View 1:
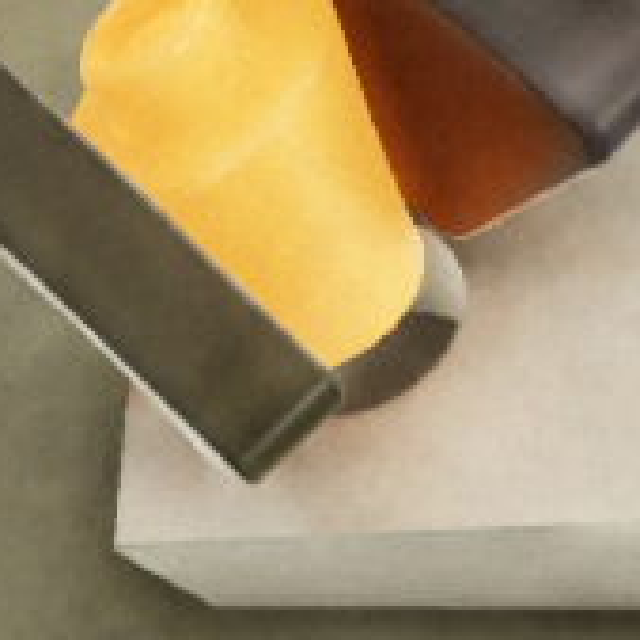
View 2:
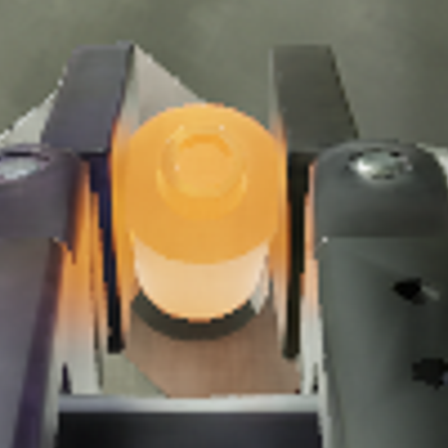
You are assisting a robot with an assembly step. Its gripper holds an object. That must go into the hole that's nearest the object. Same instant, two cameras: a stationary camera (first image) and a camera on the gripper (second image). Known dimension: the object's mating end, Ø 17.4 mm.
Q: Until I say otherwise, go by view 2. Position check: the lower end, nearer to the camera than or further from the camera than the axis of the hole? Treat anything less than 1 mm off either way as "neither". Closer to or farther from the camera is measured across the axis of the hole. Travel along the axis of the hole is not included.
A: neither

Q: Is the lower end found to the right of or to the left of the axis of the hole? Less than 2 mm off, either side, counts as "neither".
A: neither

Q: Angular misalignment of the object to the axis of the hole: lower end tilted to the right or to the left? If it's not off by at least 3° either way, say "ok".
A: ok

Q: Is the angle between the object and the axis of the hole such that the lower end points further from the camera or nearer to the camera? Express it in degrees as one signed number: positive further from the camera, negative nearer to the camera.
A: +5.8
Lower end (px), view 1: (318, 287)
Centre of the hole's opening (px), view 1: (340, 316)
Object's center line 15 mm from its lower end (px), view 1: (237, 167)
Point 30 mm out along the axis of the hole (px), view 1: (189, 74)
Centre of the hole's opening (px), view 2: (195, 274)
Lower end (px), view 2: (198, 258)
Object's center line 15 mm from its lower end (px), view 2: (200, 210)
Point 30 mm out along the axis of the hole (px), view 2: (204, 147)
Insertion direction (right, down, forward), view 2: [-0.02, 0.41, 0.91]
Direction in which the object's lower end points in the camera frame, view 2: [-0.01, 0.32, 0.95]
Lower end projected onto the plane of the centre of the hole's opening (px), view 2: (197, 276)
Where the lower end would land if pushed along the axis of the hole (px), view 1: (336, 316)
